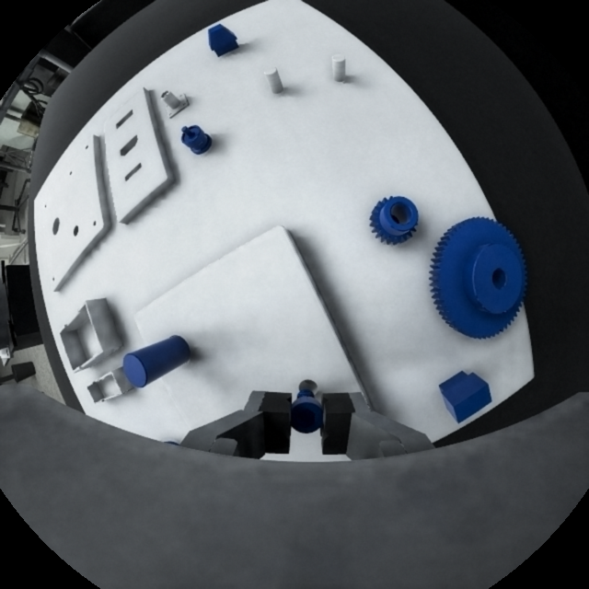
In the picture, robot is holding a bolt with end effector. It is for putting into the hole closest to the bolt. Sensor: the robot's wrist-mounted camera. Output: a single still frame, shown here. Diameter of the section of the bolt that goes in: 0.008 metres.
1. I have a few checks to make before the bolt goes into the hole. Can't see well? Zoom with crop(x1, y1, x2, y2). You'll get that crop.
crop(260, 360, 360, 460)
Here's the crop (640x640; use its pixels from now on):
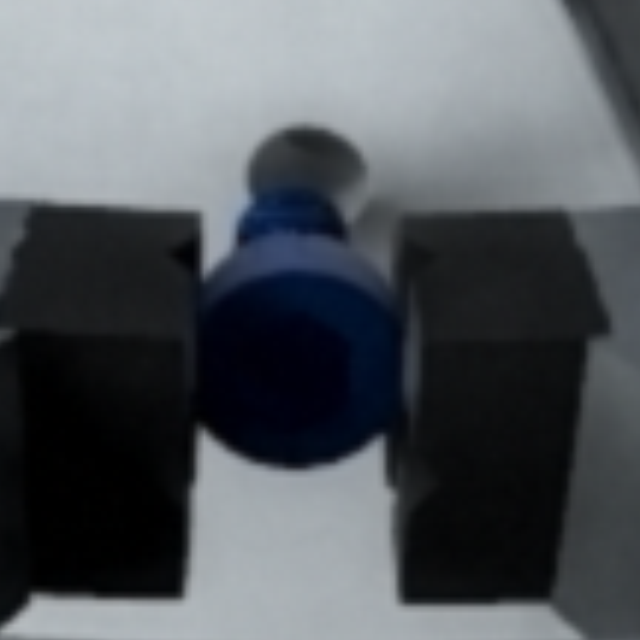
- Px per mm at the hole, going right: 13.4
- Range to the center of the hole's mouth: 11.9 cm
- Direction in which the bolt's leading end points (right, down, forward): [0.03, 0.13, 0.99]
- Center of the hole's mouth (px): (308, 181)
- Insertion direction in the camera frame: [0.16, -0.08, 0.98]
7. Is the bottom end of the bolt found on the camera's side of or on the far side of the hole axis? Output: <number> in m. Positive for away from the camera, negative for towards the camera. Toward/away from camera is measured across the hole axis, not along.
0.002
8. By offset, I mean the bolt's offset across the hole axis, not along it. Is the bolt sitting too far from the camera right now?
Yes
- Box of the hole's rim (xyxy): [248, 128, 368, 232]
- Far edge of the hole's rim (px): (295, 231)
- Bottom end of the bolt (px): (290, 236)
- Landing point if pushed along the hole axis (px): (297, 208)
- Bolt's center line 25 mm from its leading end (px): (295, 354)
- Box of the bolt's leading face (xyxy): [234, 184, 346, 287]
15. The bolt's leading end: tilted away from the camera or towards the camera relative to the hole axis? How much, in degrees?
Away, 13°
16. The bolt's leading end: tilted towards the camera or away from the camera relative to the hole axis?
Away
